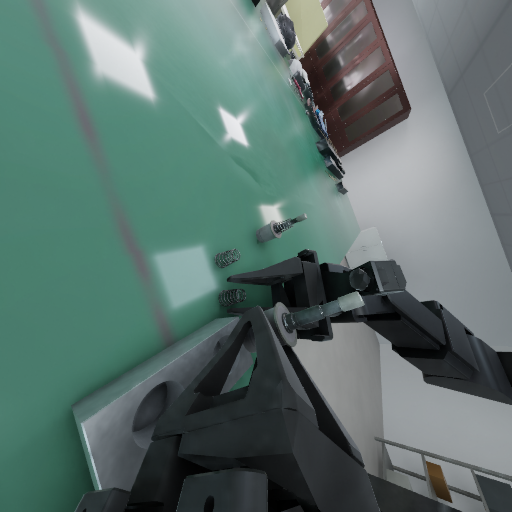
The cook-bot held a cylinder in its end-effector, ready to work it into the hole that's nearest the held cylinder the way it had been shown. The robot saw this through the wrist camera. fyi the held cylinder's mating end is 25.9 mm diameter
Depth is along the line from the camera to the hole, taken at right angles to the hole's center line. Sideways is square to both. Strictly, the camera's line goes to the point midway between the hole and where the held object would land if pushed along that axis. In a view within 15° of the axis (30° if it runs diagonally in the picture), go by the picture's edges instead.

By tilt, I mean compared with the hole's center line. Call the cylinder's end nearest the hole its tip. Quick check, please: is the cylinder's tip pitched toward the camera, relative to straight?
Yes
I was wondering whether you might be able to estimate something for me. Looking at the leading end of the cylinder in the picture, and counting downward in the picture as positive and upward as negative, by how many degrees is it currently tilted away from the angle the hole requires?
+14°
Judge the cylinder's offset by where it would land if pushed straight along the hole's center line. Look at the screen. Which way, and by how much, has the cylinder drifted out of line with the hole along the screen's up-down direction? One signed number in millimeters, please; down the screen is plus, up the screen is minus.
-14.0 mm
